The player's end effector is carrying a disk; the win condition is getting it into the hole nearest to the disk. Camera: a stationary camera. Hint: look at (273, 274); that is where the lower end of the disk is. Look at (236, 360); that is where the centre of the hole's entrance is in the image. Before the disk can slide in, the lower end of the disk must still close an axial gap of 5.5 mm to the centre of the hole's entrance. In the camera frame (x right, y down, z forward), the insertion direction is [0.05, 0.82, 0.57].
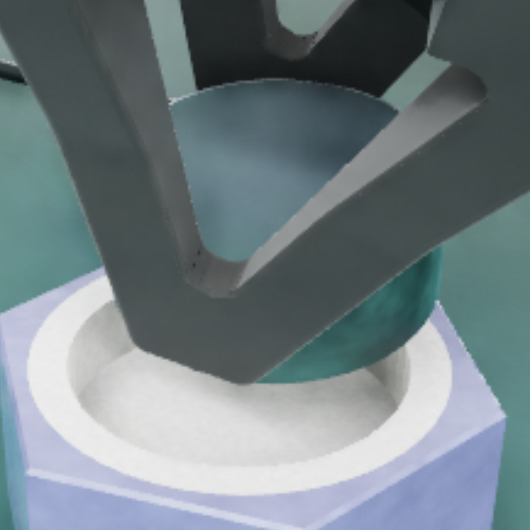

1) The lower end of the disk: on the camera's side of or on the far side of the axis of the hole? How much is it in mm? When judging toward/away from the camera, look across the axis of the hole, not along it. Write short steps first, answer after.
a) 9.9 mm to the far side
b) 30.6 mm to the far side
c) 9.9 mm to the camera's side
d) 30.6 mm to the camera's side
Bottom at (273, 274), hole at (236, 360)
Gap along the axis ≈ 5.5 mm
Pushed straight in, it lands at (272, 313)
Its miss has a component of 47.7 px away from the camera
Scale that way ≈ 4.8 px/mm
Offset = 47.7 / 4.8 = 9.9 mm
Final answer: a
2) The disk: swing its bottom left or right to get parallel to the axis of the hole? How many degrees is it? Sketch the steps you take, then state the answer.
Bottom at (273, 274)
10 mm back along its center line: (274, 207)
If it were straight, that would be at (276, 201)
The difference has a component of 1.8 px left
At about 8.8 px/mm, that's 1.8 / 8.8 = 0.2 mm
Its upper end leans asin(0.2 / 10) = 1° that way, so its bottom points right
Final answer: 1° left
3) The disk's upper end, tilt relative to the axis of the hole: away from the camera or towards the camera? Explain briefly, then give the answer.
If it were straight, the disk would be seen about 58° from end-on
It's seen about 51° from end-on
Its upper end leans 58 - 51 = 7° towards the camera, so its bottom points away from the camera
Final answer: towards
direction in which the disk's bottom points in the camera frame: [0.09, 0.74, 0.67]
